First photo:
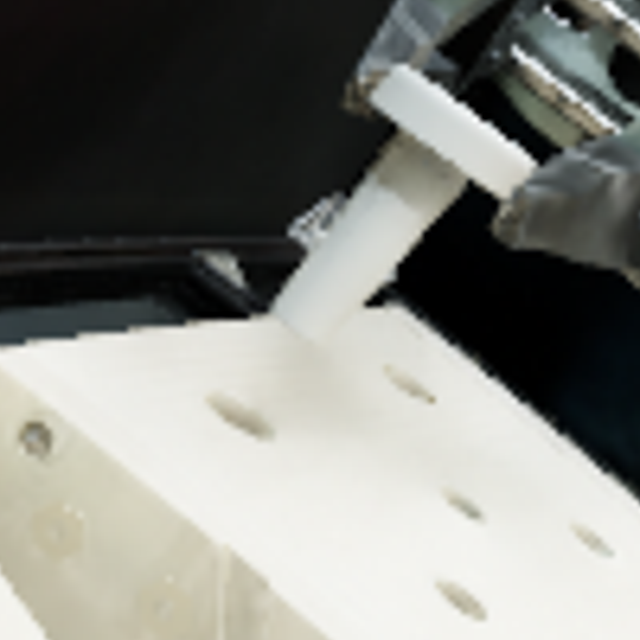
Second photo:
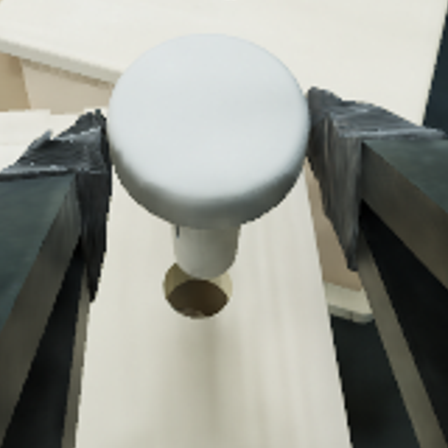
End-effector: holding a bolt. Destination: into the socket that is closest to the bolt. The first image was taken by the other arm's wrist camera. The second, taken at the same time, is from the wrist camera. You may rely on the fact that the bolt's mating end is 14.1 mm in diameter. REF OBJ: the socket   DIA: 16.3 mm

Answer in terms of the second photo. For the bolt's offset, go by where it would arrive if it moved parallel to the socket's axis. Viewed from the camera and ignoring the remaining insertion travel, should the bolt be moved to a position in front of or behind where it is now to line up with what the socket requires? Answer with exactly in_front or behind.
behind
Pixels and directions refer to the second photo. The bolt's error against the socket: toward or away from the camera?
Toward
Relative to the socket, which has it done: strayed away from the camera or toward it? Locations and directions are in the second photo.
toward
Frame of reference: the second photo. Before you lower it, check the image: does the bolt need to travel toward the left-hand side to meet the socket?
Yes
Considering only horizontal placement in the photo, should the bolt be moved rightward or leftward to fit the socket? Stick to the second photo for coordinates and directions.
It should be moved leftward.
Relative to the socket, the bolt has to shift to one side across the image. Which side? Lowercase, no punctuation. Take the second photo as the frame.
left
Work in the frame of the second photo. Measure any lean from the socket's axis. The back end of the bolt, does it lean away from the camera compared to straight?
No
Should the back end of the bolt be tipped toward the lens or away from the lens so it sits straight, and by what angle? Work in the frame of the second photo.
Away from the lens, 7°
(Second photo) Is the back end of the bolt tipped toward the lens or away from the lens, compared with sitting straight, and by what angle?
Toward the lens, 7°
